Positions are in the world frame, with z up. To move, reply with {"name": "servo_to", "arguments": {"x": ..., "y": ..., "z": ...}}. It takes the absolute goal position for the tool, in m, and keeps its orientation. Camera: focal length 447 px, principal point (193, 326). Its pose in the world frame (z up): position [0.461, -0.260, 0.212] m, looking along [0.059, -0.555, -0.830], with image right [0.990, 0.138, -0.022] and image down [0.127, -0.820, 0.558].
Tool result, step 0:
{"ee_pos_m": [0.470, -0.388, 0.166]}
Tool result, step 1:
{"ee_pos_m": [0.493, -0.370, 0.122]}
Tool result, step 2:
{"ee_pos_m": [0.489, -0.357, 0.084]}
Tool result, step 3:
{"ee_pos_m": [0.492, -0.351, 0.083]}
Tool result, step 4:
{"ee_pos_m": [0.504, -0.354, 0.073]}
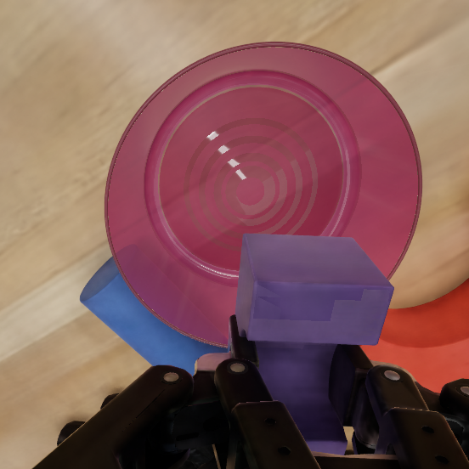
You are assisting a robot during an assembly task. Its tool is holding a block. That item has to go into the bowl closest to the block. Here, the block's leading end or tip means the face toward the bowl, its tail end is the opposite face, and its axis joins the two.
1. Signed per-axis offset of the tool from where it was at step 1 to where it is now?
[0.011, 0.016, -0.049]
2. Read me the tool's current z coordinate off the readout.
0.073
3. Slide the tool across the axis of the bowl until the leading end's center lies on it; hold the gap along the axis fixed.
{"name": "servo_to", "arguments": {"x": 0.491, "y": -0.324, "z": 0.073}}
